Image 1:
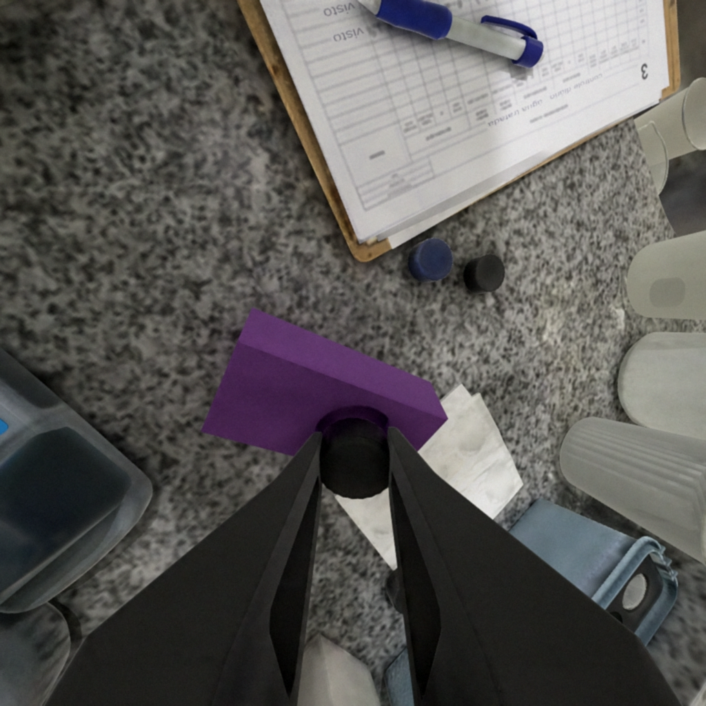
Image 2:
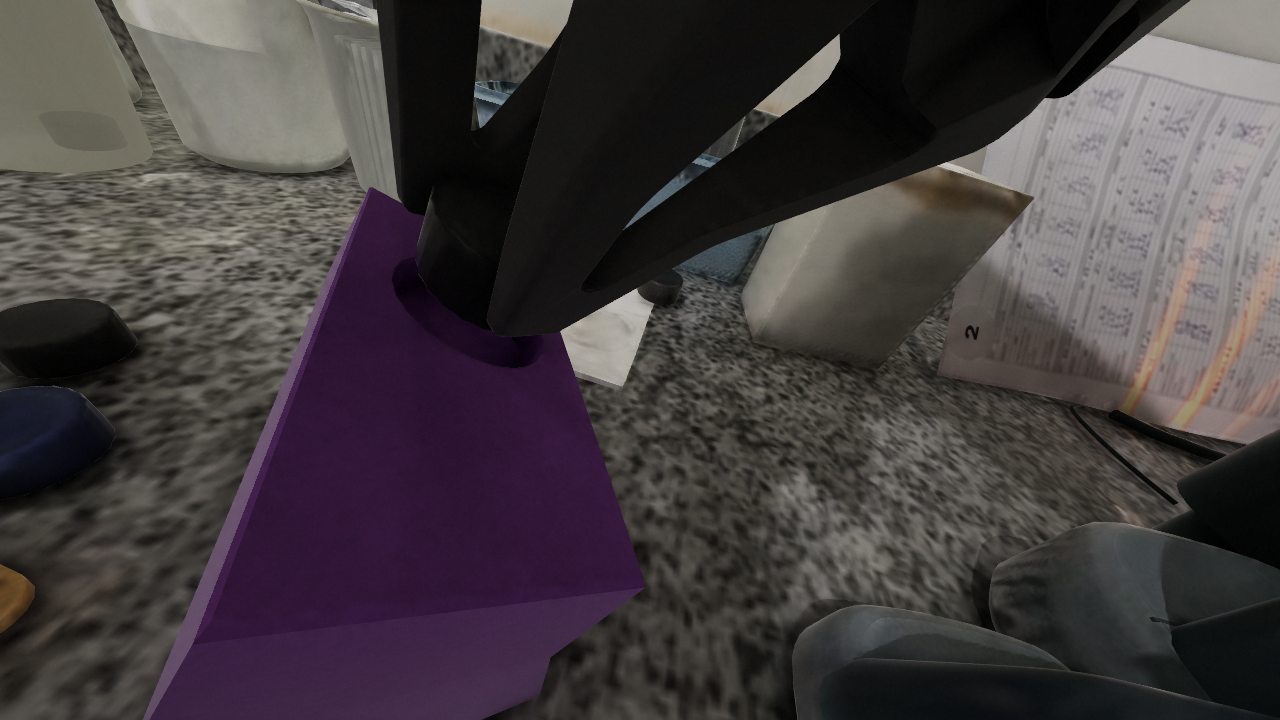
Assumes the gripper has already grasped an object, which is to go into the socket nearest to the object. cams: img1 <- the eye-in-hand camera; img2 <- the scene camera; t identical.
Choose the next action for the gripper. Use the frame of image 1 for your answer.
Tilt the object's back end 4° right and 14° farther from the camera, pivoting on its leading end. Move the object 1.6 mm farther from the camera. Then slide it straight in.

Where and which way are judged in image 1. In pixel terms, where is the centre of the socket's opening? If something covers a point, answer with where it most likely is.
(353, 433)

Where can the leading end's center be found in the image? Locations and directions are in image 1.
(354, 446)

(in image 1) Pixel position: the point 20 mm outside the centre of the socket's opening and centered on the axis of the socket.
(359, 478)

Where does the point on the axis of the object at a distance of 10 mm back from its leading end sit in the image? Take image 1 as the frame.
(354, 464)

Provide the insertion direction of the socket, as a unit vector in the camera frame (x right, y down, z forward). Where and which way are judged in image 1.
[-0.10, -0.54, 0.83]

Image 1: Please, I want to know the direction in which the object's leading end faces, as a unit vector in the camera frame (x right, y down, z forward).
[0.00, -0.34, 0.94]

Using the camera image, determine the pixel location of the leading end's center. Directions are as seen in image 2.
(492, 280)

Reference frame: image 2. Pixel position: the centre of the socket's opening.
(477, 309)

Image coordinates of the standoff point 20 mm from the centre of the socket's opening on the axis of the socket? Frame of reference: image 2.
(532, 229)

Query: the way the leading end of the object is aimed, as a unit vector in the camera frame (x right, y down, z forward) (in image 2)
[-0.59, 0.58, 0.56]

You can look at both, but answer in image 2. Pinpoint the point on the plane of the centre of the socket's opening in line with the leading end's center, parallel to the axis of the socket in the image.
(472, 310)

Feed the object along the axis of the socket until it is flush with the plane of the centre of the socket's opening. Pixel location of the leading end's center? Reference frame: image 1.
(352, 431)

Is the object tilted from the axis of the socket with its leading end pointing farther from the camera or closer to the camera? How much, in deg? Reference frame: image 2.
Farther, 14°

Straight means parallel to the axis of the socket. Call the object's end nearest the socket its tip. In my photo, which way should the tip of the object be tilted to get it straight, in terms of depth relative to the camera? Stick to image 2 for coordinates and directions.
Toward the camera

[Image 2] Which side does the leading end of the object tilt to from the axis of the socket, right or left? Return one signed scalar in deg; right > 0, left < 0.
5

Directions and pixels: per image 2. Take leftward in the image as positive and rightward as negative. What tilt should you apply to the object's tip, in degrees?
5°
